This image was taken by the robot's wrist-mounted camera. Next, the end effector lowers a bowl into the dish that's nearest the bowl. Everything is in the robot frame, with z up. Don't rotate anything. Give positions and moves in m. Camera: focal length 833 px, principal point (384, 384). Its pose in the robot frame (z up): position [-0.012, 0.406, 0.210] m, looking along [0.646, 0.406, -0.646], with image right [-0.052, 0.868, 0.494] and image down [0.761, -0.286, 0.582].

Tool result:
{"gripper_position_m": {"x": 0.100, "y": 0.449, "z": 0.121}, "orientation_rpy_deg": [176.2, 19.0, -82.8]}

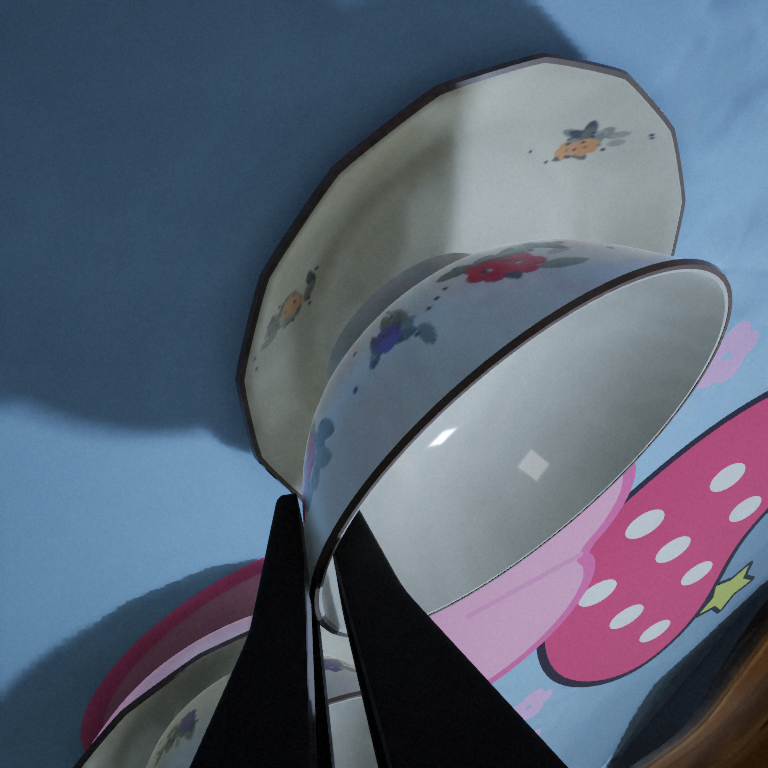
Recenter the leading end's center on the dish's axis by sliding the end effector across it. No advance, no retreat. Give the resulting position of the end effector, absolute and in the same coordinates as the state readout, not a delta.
{"x": 0.109, "y": 0.473, "z": 0.121}
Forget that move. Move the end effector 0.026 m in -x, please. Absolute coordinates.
{"x": 0.074, "y": 0.449, "z": 0.121}
